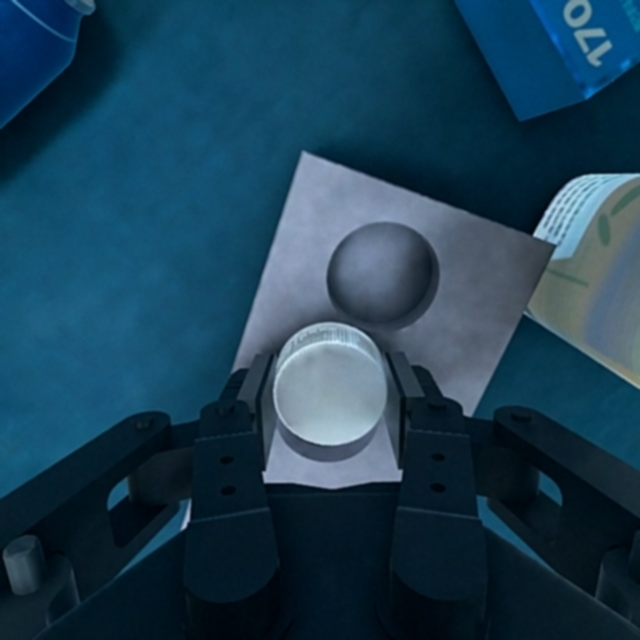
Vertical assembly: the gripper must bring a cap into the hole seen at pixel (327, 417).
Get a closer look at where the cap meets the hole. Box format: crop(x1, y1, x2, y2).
crop(170, 180, 510, 520)
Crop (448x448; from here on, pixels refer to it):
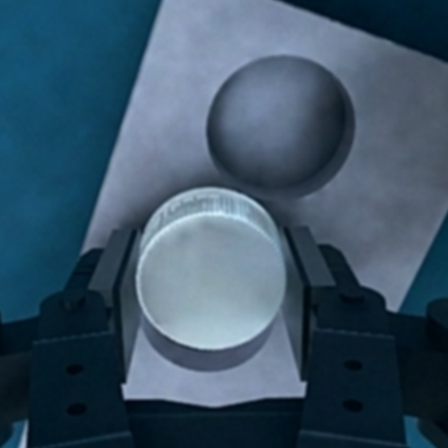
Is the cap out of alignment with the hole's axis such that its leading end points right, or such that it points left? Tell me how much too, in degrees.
1° right
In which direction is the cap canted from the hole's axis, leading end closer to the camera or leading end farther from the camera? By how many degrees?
1° farther
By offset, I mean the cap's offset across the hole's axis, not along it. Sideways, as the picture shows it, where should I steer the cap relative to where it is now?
Further left
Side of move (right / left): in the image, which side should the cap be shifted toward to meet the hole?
Left
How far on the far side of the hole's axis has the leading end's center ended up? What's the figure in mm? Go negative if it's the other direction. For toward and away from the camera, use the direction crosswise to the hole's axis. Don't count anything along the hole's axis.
-19
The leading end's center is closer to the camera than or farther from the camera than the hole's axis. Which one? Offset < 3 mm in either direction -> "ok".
Closer
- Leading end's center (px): [210, 255]
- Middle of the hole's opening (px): [207, 313]
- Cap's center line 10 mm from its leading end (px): [210, 271]
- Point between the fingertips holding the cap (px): [211, 271]
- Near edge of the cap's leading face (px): [208, 186]
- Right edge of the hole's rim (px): [276, 311]
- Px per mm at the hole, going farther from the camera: 3.2
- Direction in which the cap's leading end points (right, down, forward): [0.02, -0.28, 0.96]
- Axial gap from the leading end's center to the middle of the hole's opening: 5 mm
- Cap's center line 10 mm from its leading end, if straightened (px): [211, 271]
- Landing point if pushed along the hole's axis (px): [210, 247]
